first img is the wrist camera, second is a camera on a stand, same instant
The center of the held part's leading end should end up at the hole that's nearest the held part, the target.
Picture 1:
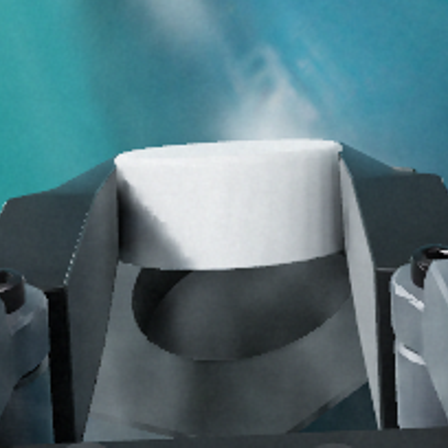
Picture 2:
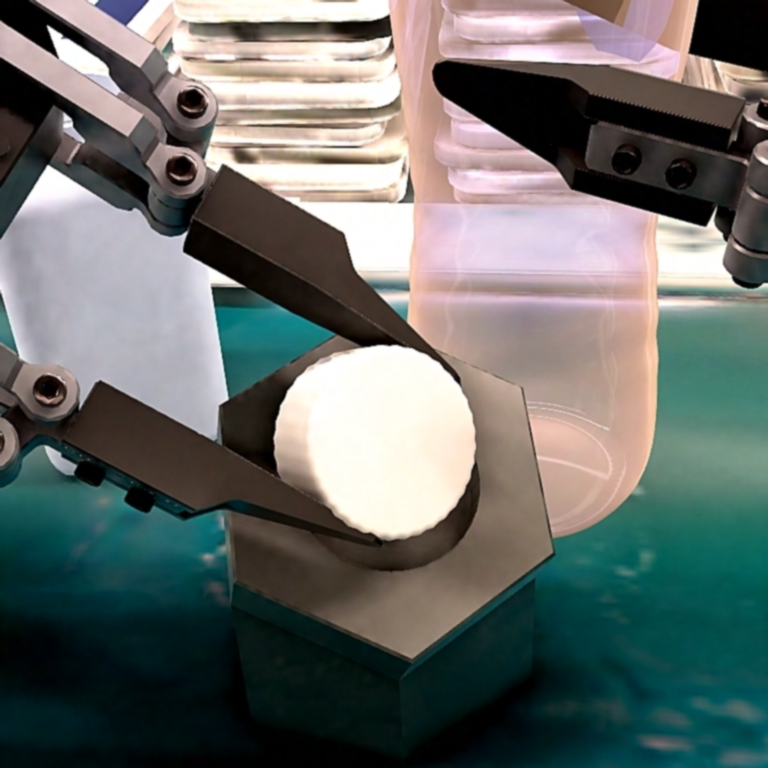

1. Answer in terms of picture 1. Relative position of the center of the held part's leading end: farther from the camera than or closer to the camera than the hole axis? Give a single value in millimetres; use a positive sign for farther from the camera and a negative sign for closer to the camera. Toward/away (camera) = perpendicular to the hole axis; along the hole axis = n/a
-7.8
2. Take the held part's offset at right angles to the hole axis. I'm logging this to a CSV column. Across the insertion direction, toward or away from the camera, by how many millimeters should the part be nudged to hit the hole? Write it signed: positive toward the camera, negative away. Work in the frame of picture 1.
-7.8
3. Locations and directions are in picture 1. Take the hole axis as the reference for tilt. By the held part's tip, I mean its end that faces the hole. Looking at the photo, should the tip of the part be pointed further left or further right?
It should be pointed further right.
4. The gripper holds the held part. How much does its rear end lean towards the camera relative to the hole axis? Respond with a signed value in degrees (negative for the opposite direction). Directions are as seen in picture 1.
-27
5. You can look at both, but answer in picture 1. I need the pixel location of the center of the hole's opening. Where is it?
(246, 272)
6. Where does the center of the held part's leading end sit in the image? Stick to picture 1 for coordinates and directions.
(233, 248)
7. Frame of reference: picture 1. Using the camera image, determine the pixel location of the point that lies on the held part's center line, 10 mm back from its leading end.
(230, 182)
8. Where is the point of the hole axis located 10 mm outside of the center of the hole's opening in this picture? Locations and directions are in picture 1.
(233, 220)
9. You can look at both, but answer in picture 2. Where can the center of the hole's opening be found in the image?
(386, 478)
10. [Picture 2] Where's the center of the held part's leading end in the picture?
(358, 442)
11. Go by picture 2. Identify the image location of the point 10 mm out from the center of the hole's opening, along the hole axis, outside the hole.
(394, 460)
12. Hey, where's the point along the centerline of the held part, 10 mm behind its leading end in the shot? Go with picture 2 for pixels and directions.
(383, 442)
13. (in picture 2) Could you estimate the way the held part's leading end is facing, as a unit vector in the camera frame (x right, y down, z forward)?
[-0.49, 0.05, 0.87]
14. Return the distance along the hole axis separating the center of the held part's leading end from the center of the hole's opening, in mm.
10.4
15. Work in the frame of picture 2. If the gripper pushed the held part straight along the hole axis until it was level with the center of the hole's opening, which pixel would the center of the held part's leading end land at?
(352, 462)
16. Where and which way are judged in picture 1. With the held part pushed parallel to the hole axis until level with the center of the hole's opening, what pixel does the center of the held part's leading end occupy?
(247, 304)
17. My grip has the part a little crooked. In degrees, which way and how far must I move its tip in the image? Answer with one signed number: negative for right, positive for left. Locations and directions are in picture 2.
-27°
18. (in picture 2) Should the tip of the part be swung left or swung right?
It should be swung right.
